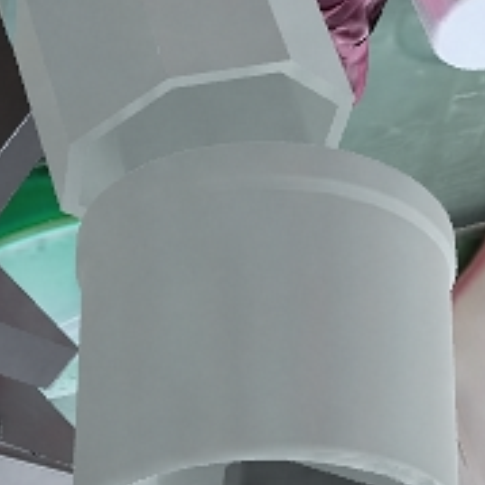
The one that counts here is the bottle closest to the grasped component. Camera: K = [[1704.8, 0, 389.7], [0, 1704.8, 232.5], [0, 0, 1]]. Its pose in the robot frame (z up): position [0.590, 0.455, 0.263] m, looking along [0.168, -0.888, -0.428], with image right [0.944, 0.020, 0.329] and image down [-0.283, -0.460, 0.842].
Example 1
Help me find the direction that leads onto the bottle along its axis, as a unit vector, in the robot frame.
[0.00, 0.00, -1.00]
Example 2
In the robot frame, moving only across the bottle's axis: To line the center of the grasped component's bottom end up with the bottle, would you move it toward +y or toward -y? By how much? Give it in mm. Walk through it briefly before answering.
Move to the right ≈ -2.3 mm, along [0.99, 0.10, 0.00]
Move away from the viewer ≈ -4.3 mm, along [0.10, -0.99, 0.00]
y: -2.3 × 0.1 + -4.3 × -0.99 = 4.0 mm
Answer: 4.0 mm +y
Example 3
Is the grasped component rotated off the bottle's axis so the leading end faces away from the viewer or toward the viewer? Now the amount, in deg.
6° away
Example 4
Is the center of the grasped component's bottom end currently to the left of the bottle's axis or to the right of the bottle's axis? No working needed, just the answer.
Right
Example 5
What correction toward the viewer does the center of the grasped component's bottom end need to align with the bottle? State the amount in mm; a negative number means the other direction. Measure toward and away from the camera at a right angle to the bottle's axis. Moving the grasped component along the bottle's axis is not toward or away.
4.3
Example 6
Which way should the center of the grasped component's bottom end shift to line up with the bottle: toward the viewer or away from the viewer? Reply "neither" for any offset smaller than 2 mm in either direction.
Toward
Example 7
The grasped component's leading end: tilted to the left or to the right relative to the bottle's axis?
Right
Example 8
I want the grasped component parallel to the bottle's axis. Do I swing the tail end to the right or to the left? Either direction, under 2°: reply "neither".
Right
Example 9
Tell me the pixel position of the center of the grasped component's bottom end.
(267, 235)
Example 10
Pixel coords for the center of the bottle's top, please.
(209, 155)
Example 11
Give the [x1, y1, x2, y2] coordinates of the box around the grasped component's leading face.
[77, 129, 452, 324]
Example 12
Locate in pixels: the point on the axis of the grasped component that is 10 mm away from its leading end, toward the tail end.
(267, 342)
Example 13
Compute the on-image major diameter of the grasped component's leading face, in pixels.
375
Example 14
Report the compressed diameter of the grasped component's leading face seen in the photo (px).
195
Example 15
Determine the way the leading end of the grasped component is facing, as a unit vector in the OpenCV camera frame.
[-0.04, -0.85, 0.52]
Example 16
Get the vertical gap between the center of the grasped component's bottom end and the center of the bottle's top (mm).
6.6
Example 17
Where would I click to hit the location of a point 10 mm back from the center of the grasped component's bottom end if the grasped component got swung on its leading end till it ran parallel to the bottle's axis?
(304, 339)
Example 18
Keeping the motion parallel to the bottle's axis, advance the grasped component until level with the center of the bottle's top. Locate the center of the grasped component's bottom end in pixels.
(244, 170)
